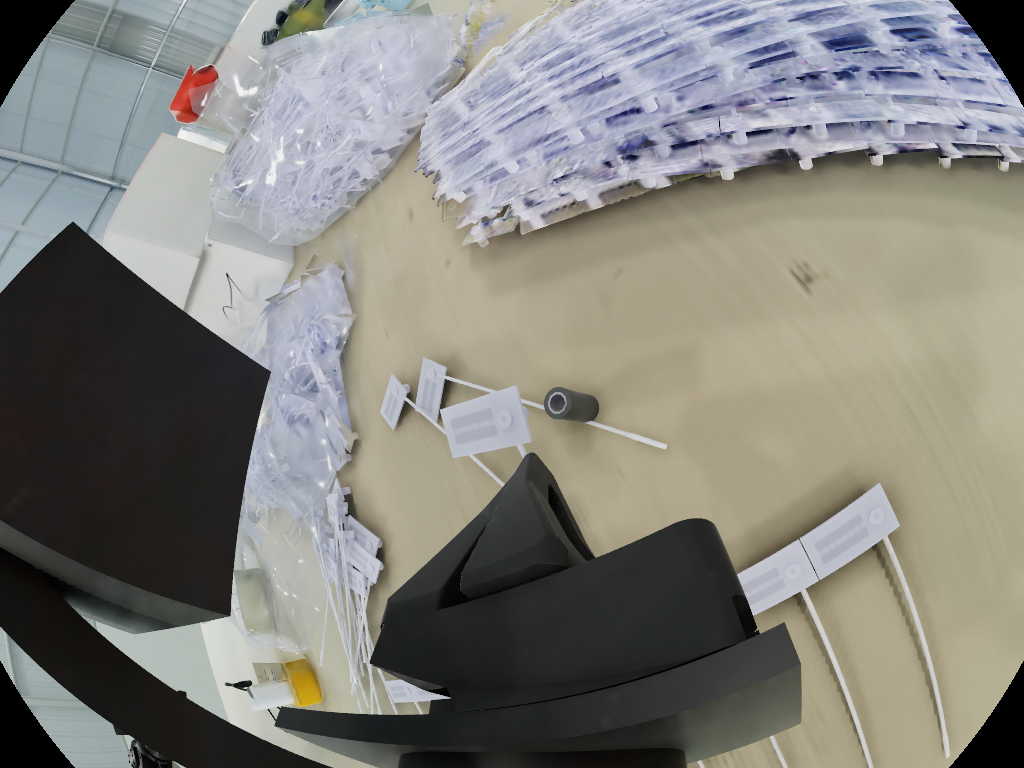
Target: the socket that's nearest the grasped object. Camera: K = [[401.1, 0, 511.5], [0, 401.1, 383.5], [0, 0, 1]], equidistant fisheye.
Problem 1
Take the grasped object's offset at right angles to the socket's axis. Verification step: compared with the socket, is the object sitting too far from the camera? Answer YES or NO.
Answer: NO

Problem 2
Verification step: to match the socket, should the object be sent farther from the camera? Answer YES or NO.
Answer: YES

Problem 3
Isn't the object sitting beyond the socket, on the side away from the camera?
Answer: No

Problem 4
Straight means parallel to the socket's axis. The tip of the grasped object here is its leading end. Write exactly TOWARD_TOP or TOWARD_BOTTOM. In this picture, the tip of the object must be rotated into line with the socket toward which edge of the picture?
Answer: TOWARD_BOTTOM

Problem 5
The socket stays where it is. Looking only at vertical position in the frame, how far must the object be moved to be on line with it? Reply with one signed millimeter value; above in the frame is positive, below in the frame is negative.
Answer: +7 mm

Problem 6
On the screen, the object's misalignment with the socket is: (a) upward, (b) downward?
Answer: (b) downward

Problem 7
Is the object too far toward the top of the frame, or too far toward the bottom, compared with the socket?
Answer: Too far toward the bottom

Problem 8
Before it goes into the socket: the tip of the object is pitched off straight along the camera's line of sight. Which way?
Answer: Away from the lens

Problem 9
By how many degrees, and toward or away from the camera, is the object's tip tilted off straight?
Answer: 5.1 degrees, away from the camera.
